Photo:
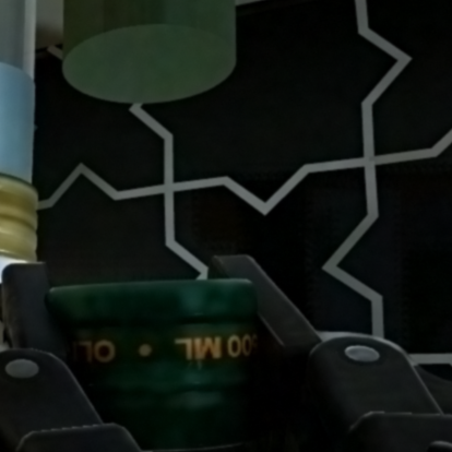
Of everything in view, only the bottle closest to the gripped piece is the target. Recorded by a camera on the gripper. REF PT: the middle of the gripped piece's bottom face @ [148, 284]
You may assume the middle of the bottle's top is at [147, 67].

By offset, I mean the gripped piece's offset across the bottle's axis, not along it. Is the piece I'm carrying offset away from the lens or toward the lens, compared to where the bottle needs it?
It's offset away from the lens.
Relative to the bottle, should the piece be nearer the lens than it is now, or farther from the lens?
Nearer
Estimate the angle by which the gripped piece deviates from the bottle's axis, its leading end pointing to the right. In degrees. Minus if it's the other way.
-2
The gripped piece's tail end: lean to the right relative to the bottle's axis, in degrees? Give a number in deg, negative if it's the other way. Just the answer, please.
2
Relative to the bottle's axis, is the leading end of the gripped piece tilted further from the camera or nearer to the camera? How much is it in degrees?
nearer, 13 deg
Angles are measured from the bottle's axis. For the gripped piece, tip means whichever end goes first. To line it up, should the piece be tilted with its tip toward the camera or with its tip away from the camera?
Tilt it 13° with its tip away from the camera.
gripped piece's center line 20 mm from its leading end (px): [152, 417]
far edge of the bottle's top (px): [147, 103]
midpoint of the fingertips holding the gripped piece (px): [122, 311]
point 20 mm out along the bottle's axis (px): [147, 195]
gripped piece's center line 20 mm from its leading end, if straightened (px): [148, 417]
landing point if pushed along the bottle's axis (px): [148, 89]
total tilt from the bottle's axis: 13 deg
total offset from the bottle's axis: 7.7 mm
